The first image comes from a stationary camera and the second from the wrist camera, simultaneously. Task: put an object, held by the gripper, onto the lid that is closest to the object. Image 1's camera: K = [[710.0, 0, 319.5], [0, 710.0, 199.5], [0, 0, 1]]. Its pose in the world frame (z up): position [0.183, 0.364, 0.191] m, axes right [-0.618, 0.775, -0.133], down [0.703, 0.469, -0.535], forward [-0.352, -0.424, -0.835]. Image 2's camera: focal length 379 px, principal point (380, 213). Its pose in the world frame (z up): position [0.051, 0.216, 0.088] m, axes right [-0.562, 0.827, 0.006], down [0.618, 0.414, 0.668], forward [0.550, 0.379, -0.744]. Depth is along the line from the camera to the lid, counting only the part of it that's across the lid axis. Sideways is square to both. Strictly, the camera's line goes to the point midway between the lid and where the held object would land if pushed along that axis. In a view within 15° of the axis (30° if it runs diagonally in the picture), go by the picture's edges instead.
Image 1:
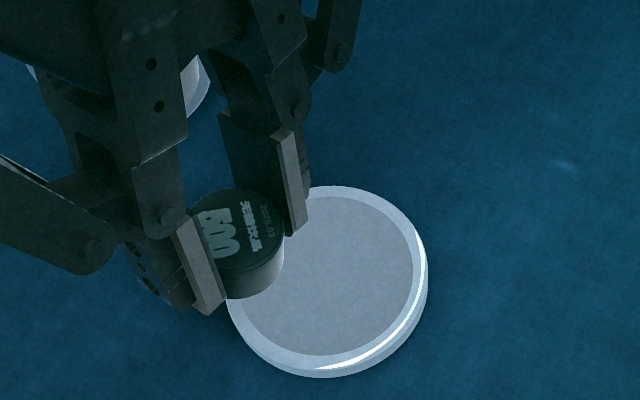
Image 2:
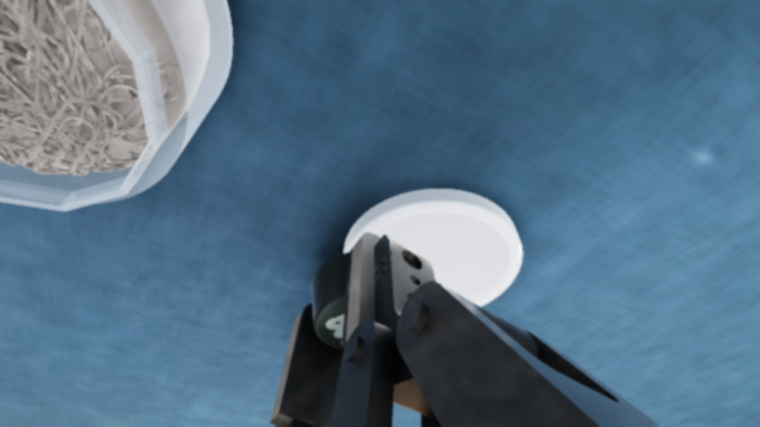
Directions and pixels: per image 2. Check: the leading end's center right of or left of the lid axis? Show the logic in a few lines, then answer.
Leading end at (355, 282), lid at (431, 270)
Gap along the axis ≈ 5.9 mm
Pushed straight on, it lands at (356, 268)
Its miss has a component of 75.5 px left
Scale that way ≈ 2.98 px/mm
Offset = 75.5 / 2.98 = 25.3 mm
Answer: left

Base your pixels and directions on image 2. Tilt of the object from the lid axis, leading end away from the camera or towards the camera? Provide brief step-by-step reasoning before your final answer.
If it were straight, the object would be seen about 52° from end-on
It's seen about 48° from end-on
Its rear end leans 52 - 48 = 4° towards the camera, so its leading end points away from the camera
Answer: away

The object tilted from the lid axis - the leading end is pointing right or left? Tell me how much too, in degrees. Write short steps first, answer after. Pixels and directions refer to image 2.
Leading end at (355, 282)
10 mm back along its center line: (359, 307)
If it were straight, that would be at (353, 309)
The difference has a component of 6.1 px right
At about 3.29 px/mm, that's 6.1 / 3.29 = 1.9 mm
Its rear end leans asin(1.9 / 10) = 11° that way, so its leading end points left
Answer: left, 11°
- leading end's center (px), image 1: (235, 256)
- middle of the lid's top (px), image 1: (324, 270)
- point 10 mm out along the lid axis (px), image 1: (319, 254)
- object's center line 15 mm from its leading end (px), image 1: (233, 228)
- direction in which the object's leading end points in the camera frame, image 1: [-0.05, 0.58, 0.81]
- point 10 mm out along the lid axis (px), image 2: (435, 294)
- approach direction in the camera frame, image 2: [-0.01, -0.67, 0.74]
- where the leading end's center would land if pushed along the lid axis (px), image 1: (240, 266)

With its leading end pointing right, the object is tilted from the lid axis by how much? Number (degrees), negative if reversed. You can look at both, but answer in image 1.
-11
